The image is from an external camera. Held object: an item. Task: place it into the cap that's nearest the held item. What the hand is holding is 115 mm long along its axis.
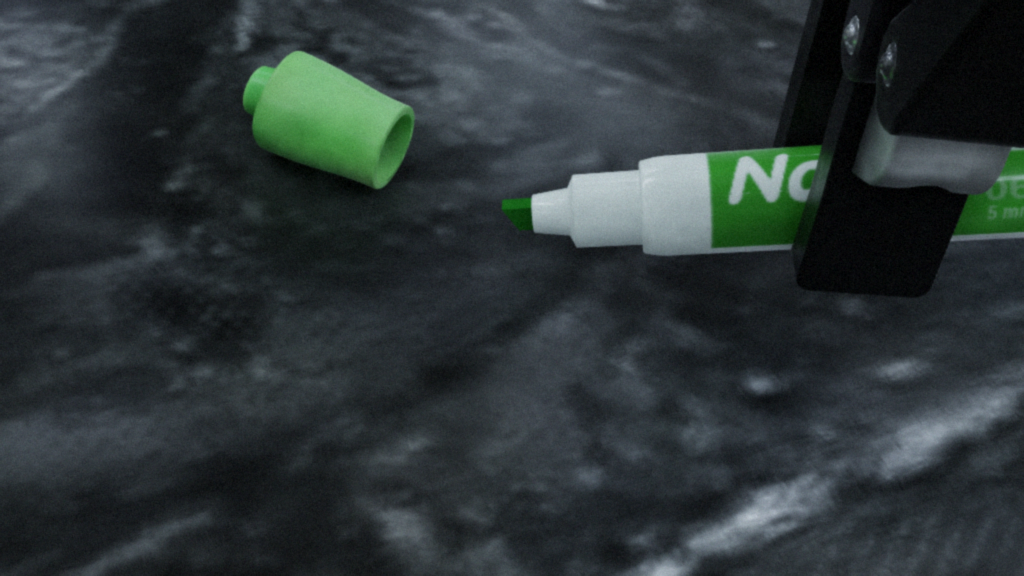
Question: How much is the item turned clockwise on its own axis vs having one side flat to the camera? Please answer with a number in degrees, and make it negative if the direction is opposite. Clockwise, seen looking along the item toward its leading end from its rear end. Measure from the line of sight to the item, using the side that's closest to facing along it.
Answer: -35
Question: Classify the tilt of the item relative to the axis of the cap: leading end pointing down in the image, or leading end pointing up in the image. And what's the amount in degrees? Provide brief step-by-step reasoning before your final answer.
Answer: Leading end at [503, 211]
50 mm back along its center line: [806, 193]
If it were straight, that would be at [782, 331]
The difference has a component of 138.4 px up in the image
At about 6.19 px/mm, that's 138.4 / 6.19 = 22.4 mm
Its rear end leans asin(22.4 / 50) = 27° that way, so its leading end points down in the image
Answer: down, 27°
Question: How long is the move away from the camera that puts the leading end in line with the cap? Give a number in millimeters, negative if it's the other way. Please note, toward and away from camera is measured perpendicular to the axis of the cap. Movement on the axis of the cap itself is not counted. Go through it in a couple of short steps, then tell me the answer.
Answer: Leading end at [503, 211], cap at [394, 148]
Gap along the axis ≈ 23.2 mm
Pushed straight in, it lands at [381, 158]
Its miss has a component of 8.4 px toward the camera
Scale that way ≈ 1.76 px/mm
Offset = 8.4 / 1.76 = 4.8 mm
Answer: 4.8
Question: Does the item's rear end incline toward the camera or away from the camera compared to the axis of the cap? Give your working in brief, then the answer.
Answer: If it were straight, the item would be seen about 79° from end-on
It's seen about 84° from end-on
Its rear end leans 84 - 79 = 5° away from the camera, so its leading end points toward the camera
Answer: away
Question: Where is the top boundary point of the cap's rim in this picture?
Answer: [408, 114]
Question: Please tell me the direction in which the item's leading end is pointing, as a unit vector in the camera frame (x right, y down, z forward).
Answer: [-0.99, 0.05, 0.10]
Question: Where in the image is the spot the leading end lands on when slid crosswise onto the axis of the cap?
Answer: [513, 199]
